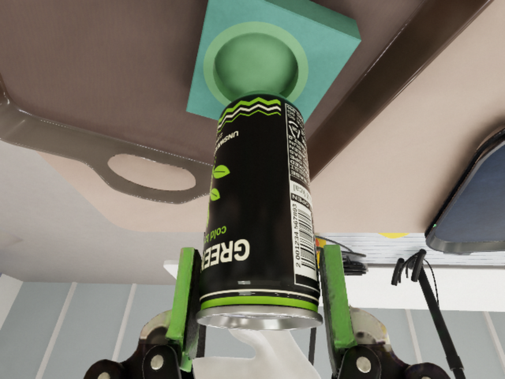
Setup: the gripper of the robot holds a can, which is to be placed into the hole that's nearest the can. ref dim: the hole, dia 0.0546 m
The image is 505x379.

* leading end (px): (260, 117)
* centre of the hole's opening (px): (255, 75)
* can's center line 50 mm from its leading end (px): (260, 183)
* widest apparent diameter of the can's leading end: 69 px
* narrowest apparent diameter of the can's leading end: 51 px
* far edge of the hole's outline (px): (254, 108)
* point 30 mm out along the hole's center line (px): (253, 107)
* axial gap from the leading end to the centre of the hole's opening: 24.0 mm
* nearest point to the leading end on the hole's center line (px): (253, 100)
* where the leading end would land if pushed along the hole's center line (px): (262, 92)
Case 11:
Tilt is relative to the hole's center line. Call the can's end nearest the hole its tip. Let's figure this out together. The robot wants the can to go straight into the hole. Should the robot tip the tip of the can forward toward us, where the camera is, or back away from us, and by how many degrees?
Back away from us, 1.9 degrees.
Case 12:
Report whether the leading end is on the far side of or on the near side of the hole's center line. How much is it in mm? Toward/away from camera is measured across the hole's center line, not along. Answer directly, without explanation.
far side, 12.9 mm
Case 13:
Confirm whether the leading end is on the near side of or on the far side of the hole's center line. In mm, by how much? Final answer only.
far side, 12.9 mm
